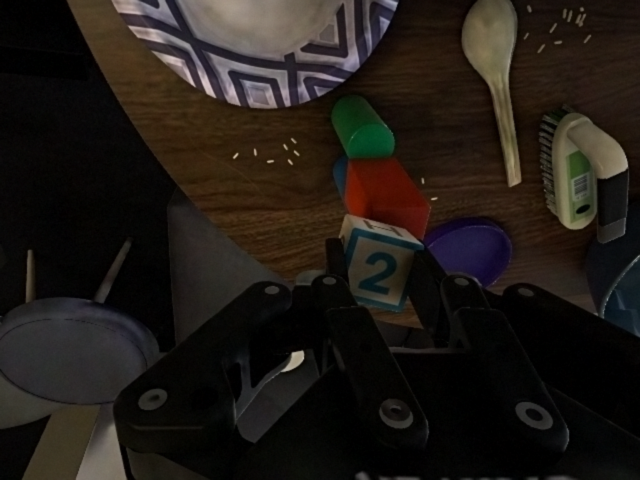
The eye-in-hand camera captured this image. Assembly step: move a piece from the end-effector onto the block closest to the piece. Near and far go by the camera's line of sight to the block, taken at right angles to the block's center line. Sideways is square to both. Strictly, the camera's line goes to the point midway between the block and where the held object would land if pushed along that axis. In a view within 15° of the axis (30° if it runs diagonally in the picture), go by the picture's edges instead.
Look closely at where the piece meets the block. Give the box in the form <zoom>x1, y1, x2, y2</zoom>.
<zoom>270, 160, 490, 380</zoom>
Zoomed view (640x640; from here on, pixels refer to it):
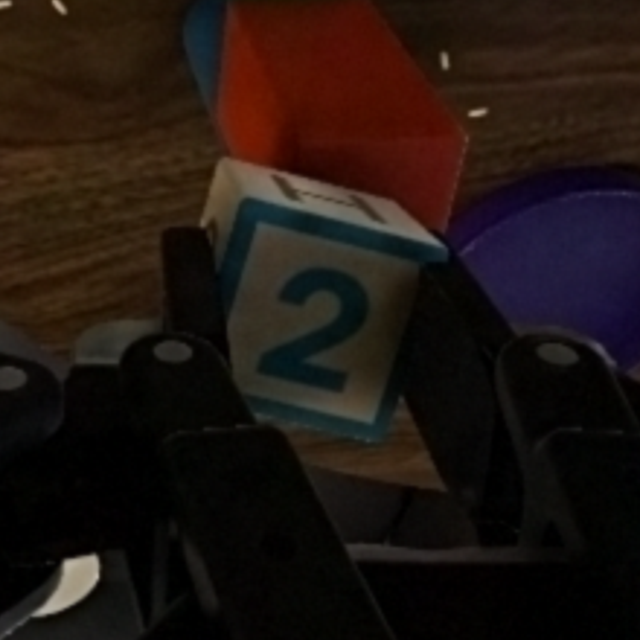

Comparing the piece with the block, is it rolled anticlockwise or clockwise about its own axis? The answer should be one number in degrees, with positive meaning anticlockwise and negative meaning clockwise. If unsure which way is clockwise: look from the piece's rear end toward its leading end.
-14

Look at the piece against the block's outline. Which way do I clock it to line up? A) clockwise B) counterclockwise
B

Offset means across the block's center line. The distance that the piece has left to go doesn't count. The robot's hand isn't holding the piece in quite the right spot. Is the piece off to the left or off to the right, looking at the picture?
It's off to the left.

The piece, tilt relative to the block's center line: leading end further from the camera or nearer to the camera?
further

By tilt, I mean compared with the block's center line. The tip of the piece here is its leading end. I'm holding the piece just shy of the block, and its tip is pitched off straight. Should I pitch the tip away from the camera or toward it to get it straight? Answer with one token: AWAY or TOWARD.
TOWARD

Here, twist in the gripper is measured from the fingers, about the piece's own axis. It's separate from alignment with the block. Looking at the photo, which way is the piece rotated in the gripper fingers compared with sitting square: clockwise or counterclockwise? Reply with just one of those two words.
clockwise

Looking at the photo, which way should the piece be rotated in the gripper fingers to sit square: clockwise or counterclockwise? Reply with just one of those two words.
counterclockwise

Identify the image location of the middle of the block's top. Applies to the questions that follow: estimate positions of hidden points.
(371, 213)

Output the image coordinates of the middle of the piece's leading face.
(281, 264)

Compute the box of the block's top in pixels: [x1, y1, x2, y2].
[277, 135, 472, 285]

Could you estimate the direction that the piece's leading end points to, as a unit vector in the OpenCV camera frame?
[-0.04, -0.25, 0.97]

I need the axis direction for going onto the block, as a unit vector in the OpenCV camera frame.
[-0.14, -0.58, 0.80]

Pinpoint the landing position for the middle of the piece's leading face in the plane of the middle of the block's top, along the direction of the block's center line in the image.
(270, 236)

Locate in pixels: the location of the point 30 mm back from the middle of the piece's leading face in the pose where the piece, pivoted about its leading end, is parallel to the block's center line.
(330, 390)
